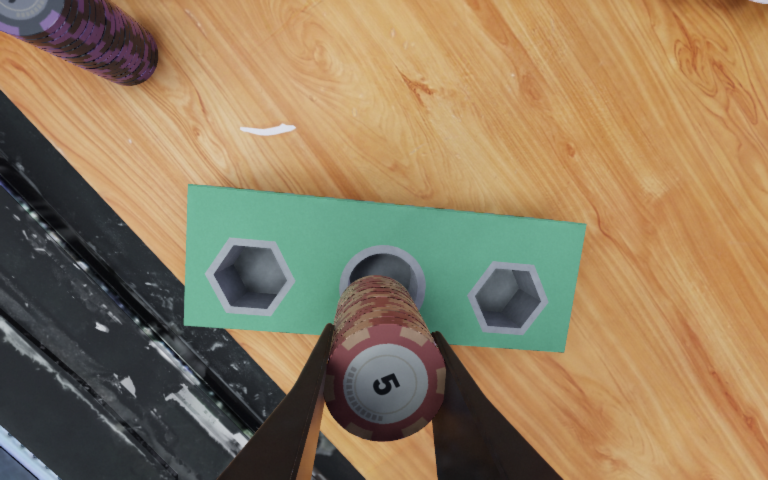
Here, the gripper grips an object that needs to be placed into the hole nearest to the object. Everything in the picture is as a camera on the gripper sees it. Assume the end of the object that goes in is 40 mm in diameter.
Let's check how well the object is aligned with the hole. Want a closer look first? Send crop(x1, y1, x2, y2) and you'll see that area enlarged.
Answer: crop(240, 180, 480, 420)
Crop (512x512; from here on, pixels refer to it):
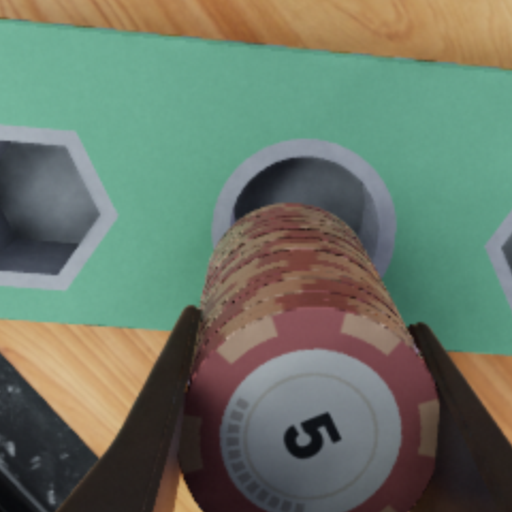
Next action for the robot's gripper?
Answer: Shift the object 0.0058 m to the right and 0.0058 m toward the viewer. Then guide it straight in.
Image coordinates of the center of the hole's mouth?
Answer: [304, 231]
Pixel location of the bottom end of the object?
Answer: [289, 283]
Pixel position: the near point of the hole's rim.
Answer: [294, 157]
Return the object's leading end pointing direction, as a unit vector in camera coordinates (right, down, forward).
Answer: [-0.07, -0.12, 0.99]
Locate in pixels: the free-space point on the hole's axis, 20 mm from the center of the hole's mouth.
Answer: [309, 253]
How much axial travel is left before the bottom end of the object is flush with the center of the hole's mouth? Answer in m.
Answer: 0.0222 m
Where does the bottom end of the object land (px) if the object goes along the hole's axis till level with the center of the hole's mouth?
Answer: [286, 255]
